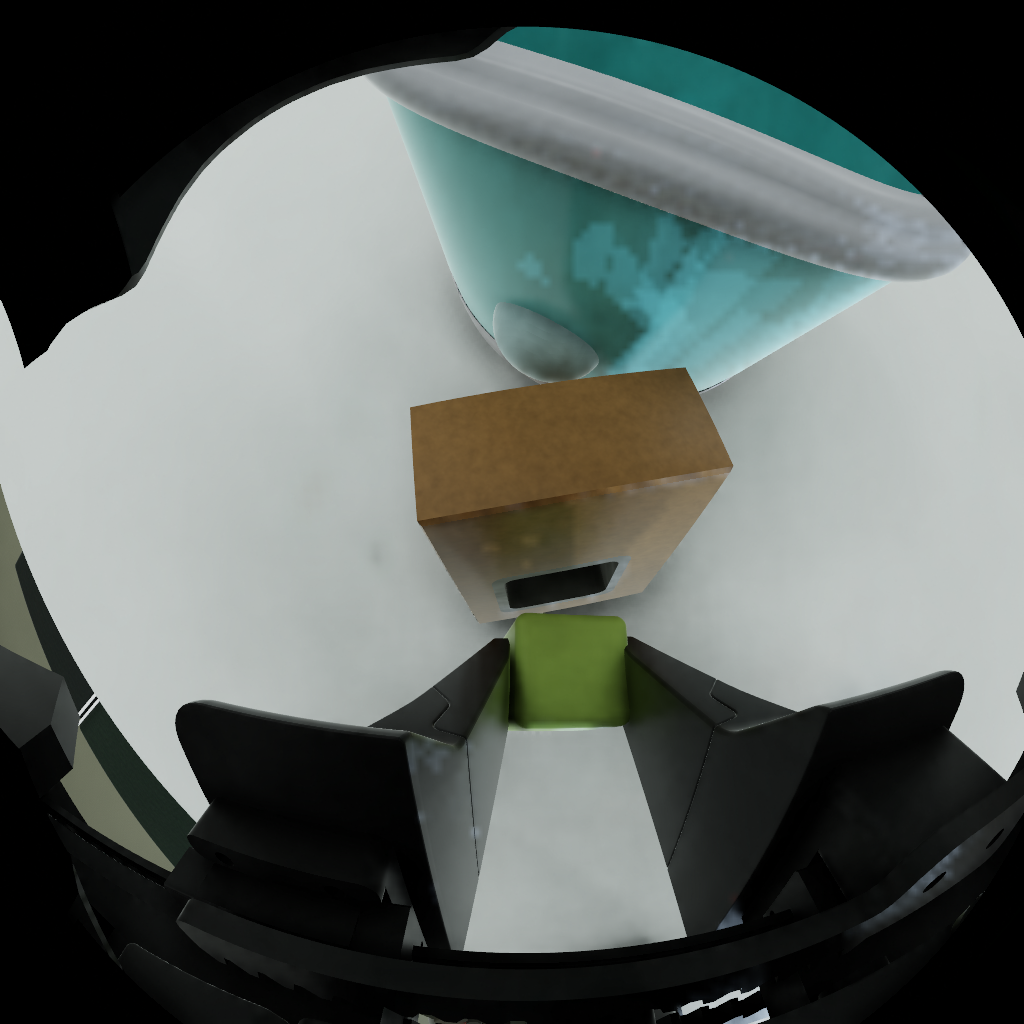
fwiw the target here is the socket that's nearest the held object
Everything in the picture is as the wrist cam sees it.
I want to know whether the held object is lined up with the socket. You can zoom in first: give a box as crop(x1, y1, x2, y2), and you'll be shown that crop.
crop(390, 530, 640, 780)
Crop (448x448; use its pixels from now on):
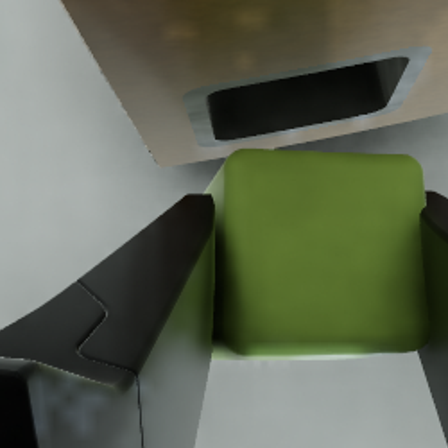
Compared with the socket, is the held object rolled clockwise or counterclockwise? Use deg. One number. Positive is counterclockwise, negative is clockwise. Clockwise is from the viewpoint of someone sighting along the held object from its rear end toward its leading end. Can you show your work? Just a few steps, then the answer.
Across its leading end, its midline runs from x=213, y=168 to x=390, y=175
Matched to the socket, that would run from x=212, y=173 to x=395, y=170
So it's rolled about 13° clockwise
Final answer: -13
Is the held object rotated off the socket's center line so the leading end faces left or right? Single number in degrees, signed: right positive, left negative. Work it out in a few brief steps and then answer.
Leading end at x=304, y=172
20 mm back along its center line: x=307, y=313
If it were straight, that would be at x=332, y=310
The difference has a component of 25.1 px left
At about 7.41 px/mm, that's 25.1 / 7.41 = 3.4 mm
Its rear end leans asin(3.4 / 20) = 10° that way, so its leading end points right
Final answer: 10
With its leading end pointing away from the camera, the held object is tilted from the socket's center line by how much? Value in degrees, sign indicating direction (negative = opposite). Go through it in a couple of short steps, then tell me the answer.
If it were straight, the held object would be seen about 80° from end-on
It's seen about 75° from end-on
Its rear end leans 80 - 75 = 5° closer to the camera, so its leading end points farther from the camera
Final answer: 5
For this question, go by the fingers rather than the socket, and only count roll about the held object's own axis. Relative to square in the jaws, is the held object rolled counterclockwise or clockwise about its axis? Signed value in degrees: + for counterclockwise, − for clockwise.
-11
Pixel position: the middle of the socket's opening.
x=304, y=103
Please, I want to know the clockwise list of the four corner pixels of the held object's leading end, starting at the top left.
x=230, y=142, x=425, y=150, x=361, y=195, x=200, y=189
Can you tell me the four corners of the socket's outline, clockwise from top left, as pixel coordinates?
x=203, y=92, x=413, y=53, x=384, y=110, x=215, y=143
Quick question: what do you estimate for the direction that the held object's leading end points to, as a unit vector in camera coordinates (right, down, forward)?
[0.01, -0.87, 0.49]
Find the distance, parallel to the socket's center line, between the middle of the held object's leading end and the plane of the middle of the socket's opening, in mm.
10.0 mm
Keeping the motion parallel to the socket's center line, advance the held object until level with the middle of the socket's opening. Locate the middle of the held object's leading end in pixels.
x=290, y=106
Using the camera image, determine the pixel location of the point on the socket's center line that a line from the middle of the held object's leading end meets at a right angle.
x=318, y=169
